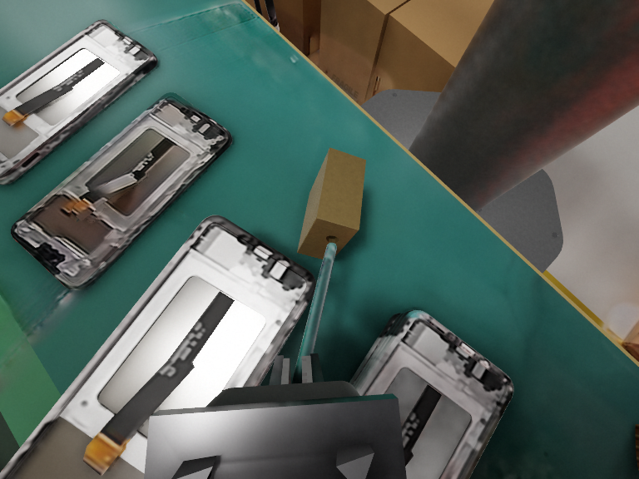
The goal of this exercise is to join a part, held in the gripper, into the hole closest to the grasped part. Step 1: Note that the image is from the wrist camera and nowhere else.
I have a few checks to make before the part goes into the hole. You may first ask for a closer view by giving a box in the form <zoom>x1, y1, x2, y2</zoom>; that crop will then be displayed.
<zoom>280, 210, 380, 310</zoom>
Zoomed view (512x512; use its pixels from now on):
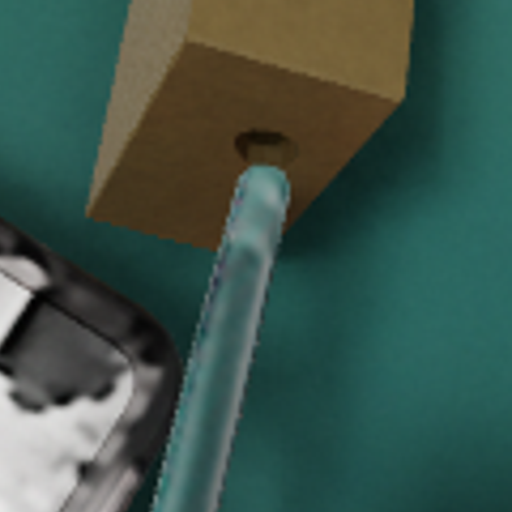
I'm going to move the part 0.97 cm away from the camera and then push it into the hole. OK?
No. Tilt the part's tail end 5° right and 6° toward the camera, pivoting on its leading end. Then make that move, and slide it straight in.
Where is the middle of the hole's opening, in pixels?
(267, 149)
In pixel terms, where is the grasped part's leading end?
(268, 175)
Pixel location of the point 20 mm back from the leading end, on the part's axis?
(224, 356)
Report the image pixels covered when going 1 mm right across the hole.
8.8
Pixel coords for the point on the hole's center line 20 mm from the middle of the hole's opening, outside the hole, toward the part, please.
(243, 312)
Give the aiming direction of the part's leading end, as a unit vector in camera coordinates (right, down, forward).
[0.24, -0.89, 0.38]
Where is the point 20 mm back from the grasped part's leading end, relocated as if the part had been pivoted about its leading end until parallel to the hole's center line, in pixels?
(242, 354)
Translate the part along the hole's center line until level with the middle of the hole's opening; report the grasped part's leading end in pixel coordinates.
(278, 107)
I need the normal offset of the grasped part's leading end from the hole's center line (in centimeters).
0.97 cm
